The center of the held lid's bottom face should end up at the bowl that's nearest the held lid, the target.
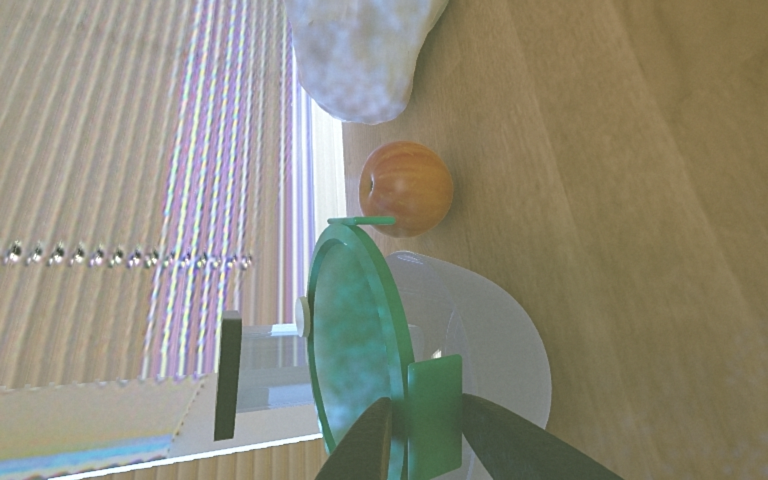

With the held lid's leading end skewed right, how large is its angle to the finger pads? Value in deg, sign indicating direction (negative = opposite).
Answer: 66
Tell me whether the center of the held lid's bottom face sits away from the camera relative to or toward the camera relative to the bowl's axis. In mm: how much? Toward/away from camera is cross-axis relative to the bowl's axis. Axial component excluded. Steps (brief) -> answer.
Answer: Leading end at (378, 349), bowl at (396, 373)
Gap along the axis ≈ 9.2 mm
Pushed straight on, it lands at (393, 348)
Its miss has a component of 0.5 px away from the camera
Scale that way ≈ 0.77 px/mm
Offset = 0.5 / 0.77 = 0.6 mm
=> Away, 0.6 mm
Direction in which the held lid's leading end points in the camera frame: [0.90, -0.03, 0.44]
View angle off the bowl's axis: 64°
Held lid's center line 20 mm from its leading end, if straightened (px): (345, 351)
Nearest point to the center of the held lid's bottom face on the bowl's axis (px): (381, 375)
